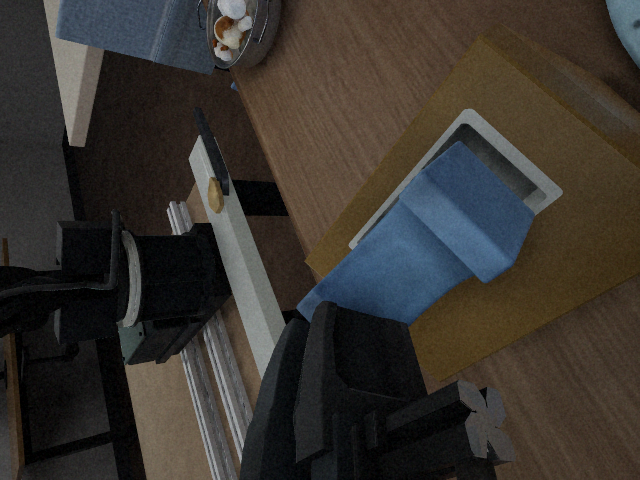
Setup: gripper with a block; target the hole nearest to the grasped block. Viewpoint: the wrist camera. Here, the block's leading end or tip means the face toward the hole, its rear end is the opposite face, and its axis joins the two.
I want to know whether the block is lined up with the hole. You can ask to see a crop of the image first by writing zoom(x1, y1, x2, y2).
zoom(240, 0, 630, 390)
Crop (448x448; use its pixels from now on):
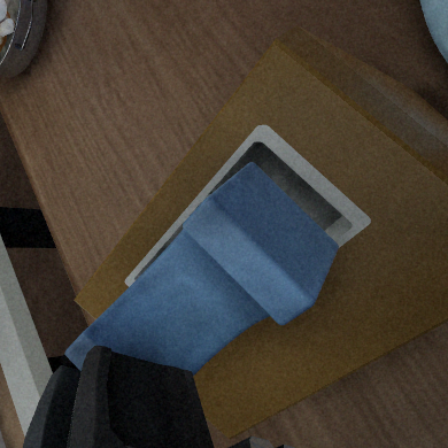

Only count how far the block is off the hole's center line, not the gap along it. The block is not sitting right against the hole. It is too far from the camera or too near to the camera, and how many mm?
Too near to the camera, by 5.0 mm.

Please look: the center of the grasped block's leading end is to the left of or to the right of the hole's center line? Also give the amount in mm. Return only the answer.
Right, 0.1 mm

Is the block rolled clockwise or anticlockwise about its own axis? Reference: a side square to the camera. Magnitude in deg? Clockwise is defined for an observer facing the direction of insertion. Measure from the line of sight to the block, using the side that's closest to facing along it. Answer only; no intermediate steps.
Clockwise, 10°

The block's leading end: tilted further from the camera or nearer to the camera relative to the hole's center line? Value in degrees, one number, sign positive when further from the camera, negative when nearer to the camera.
5

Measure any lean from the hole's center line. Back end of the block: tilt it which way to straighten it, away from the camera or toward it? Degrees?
Away from the camera, 5°

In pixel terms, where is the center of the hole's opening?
(226, 256)

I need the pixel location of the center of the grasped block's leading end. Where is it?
(212, 279)

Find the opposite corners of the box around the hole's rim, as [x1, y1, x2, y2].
[131, 138, 358, 345]

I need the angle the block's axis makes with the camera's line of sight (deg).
31°

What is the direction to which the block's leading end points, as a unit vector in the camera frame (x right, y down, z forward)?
[0.49, -0.42, 0.77]

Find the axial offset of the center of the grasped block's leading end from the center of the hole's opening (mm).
21.3 mm

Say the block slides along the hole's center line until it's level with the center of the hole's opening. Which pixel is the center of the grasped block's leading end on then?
(234, 245)

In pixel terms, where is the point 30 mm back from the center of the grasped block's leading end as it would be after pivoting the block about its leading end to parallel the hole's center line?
(169, 342)
